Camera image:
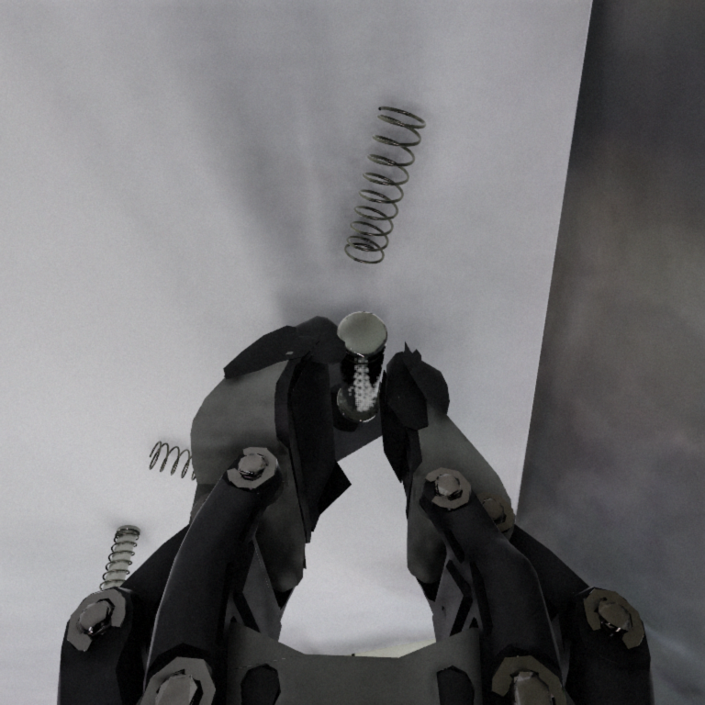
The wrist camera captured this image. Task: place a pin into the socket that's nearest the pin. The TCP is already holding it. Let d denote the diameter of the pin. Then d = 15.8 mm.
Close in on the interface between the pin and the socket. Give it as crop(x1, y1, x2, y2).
crop(270, 310, 470, 510)
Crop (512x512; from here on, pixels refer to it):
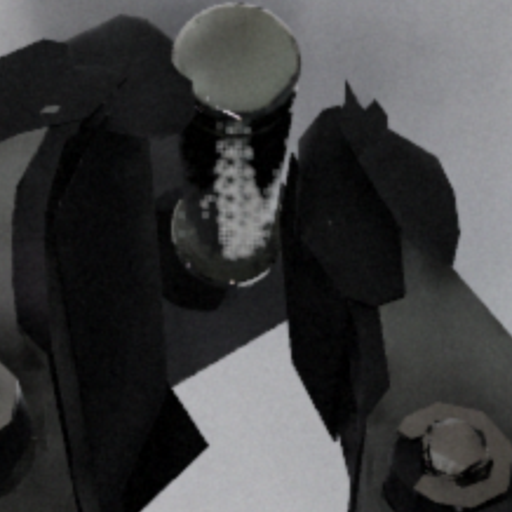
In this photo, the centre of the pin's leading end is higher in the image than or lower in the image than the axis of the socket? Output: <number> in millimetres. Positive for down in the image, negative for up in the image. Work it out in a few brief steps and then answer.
Leading end at [228, 232], socket at [200, 246]
Gap along the axis ≈ 19.7 mm
Pushed straight in, it lands at [192, 261]
Its miss has a component of 15.8 px down in the image
Scale that way ≈ 6.26 px/mm
Offset = 15.8 / 6.26 = 2.5 mm
Answer: 2.5
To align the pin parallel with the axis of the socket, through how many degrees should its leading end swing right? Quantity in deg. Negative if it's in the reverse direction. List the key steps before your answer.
Leading end at [228, 232]
50 mm back along its center line: [234, 93]
If it were straight, that would be at [377, 116]
The difference has a component of 135.4 px left
At about 9.65 px/mm, that's 135.4 / 9.65 = 14.0 mm
Its tail end leans asin(14.0 / 50) = 16° that way, so its leading end points right
Answer: -16
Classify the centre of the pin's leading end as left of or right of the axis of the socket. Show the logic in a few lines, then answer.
Leading end at [228, 232], socket at [200, 246]
Gap along the axis ≈ 19.7 mm
Pushed straight in, it lands at [192, 261]
Its miss has a component of 8.2 px left
Scale that way ≈ 6.15 px/mm
Offset = 8.2 / 6.15 = 1.3 mm
Answer: Left
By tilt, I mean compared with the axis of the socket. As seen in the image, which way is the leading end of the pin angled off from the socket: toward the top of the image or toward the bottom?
bottom
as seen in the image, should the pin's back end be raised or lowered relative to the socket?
it should be lowered.
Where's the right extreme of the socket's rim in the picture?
[262, 250]
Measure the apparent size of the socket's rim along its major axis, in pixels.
130 px
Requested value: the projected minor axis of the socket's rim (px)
122 px
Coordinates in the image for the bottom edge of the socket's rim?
[200, 311]
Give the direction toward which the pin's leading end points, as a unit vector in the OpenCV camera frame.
[0.00, 0.38, 0.93]
